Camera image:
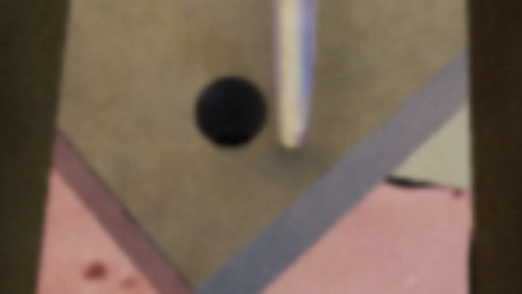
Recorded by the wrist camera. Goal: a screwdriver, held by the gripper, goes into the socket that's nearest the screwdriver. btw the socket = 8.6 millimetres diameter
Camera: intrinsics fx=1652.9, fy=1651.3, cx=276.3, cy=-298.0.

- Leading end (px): (293, 130)
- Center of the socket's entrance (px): (230, 111)
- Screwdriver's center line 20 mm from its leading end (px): (294, 57)
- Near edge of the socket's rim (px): (230, 147)
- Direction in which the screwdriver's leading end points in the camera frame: [0.00, 0.60, 0.80]
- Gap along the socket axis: 1.5 mm
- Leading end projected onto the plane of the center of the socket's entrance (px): (292, 134)
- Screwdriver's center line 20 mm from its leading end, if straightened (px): (295, 67)
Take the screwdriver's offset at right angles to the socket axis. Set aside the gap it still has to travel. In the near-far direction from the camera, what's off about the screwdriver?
It's too near the camera.
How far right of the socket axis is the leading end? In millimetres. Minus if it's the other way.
7.3
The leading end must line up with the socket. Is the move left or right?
Left
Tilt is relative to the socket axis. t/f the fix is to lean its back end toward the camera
true
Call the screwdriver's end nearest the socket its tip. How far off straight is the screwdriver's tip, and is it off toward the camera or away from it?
3°, toward the camera
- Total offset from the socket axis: 7.9 mm
